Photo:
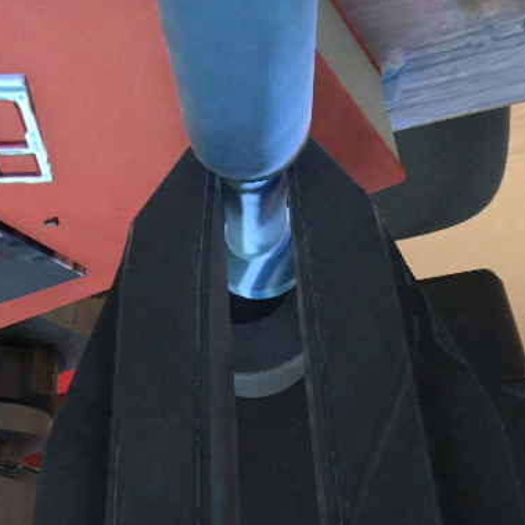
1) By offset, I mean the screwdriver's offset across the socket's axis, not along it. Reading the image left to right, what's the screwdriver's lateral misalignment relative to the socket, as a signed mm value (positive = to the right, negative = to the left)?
+3 mm

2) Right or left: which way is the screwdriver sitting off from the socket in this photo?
right

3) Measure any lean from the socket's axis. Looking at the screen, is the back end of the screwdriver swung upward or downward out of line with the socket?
upward

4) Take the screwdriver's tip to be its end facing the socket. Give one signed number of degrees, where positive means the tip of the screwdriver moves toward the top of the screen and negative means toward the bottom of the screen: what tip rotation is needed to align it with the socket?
6

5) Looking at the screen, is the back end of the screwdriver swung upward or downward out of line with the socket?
upward

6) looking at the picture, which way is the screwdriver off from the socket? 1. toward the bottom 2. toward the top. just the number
2

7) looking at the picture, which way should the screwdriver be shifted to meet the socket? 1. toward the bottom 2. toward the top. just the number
1

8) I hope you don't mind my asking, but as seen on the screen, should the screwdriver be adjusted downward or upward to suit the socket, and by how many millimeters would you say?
Downward, 3 mm
